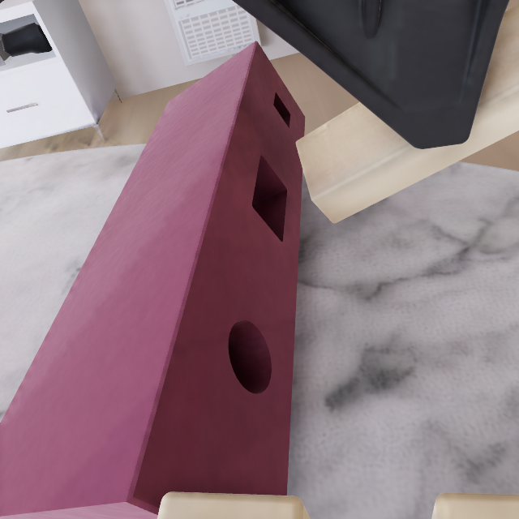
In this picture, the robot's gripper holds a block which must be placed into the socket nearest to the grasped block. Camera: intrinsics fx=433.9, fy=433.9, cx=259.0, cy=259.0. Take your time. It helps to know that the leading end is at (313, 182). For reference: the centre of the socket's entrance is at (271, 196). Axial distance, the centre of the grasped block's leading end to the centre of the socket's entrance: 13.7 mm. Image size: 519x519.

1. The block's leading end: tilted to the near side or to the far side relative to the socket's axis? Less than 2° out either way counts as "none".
near side
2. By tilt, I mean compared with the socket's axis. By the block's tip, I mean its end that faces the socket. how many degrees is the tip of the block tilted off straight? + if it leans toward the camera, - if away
+4°
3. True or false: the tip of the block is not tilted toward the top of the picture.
True
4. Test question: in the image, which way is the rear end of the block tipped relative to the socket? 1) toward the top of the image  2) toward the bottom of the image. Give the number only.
1
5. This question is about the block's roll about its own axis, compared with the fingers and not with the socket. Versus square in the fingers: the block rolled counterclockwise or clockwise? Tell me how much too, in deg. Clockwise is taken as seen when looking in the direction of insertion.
14° counterclockwise
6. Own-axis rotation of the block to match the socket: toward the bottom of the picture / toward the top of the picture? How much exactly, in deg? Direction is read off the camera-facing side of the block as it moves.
15° up
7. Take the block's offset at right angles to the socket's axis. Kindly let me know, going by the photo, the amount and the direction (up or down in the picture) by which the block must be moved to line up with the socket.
Up, 1.6 mm
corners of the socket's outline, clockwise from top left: (260, 153), (287, 189), (282, 243), (251, 206)
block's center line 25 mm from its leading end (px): (392, 138)
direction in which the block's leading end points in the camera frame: [-0.82, 0.42, 0.40]
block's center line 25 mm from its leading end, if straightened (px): (394, 143)
